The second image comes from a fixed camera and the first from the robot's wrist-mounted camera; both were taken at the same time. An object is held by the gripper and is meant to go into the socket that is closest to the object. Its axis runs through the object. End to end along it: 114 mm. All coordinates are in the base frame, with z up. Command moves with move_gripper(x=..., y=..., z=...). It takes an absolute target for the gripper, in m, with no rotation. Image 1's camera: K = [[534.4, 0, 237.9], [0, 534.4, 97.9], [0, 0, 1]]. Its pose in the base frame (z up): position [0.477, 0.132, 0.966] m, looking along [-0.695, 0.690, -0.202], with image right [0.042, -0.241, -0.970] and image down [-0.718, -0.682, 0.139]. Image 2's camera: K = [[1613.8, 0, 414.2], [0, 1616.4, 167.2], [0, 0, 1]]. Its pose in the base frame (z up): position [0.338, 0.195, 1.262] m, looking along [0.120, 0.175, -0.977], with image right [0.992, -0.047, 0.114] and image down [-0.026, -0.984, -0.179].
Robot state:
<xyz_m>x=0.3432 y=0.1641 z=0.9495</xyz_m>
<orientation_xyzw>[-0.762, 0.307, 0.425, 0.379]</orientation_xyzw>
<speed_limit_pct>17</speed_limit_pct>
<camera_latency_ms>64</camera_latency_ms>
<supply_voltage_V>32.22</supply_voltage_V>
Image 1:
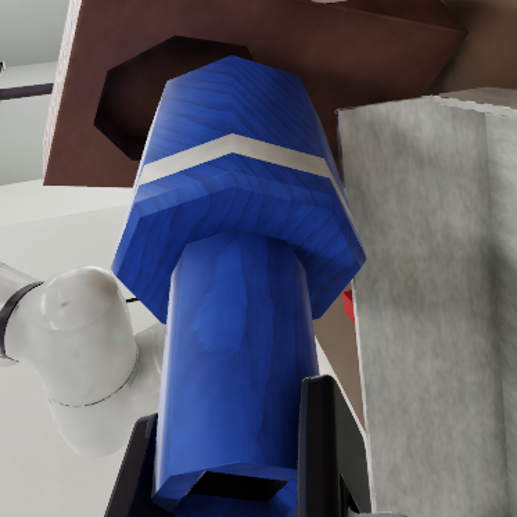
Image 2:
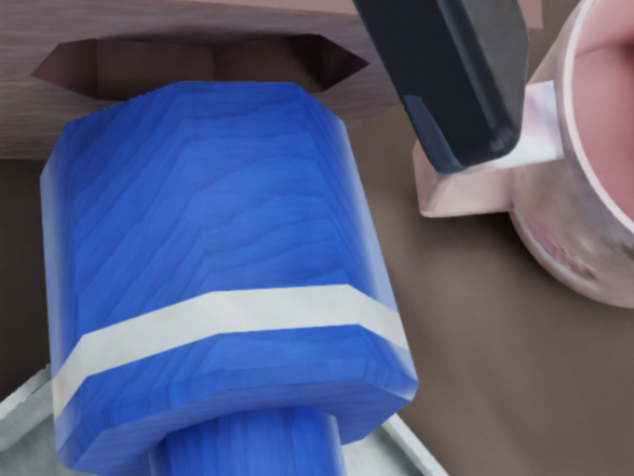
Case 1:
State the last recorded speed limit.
17%
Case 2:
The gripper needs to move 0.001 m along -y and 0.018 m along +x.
move_gripper(x=0.3612, y=0.1631, z=0.9495)
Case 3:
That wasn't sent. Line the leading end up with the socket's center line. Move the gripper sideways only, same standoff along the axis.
move_gripper(x=0.3454, y=0.1641, z=0.9660)
